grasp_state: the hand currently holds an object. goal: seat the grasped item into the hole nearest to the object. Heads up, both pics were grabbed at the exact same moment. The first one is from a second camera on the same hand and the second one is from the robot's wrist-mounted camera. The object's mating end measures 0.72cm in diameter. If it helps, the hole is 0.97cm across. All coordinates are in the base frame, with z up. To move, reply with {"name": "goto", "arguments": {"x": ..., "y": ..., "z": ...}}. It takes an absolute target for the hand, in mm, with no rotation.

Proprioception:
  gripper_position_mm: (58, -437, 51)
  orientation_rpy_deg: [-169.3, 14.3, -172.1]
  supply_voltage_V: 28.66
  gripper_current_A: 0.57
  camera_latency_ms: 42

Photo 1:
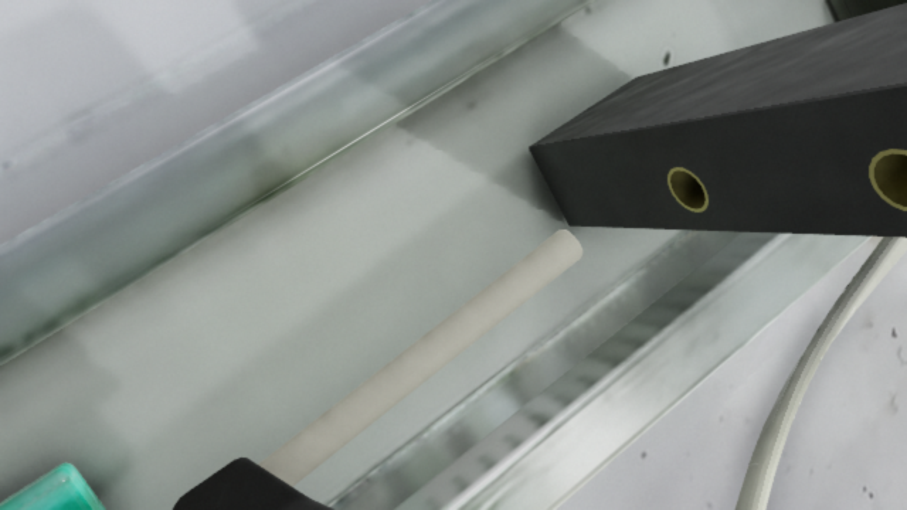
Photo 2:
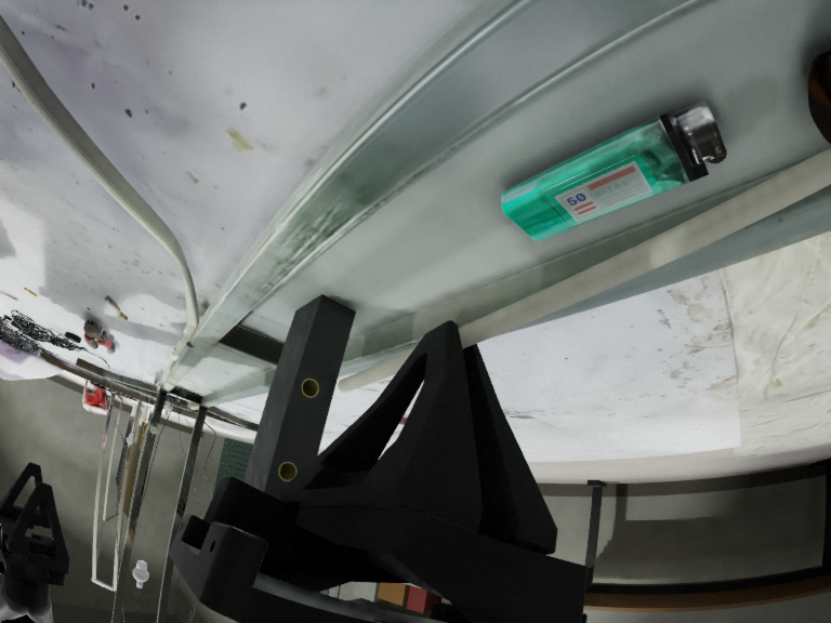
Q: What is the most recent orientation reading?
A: [-169.3, 14.3, -172.1]
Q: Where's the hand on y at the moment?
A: -437 mm
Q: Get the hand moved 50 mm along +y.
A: {"name": "goto", "arguments": {"x": 58, "y": -387, "z": 51}}
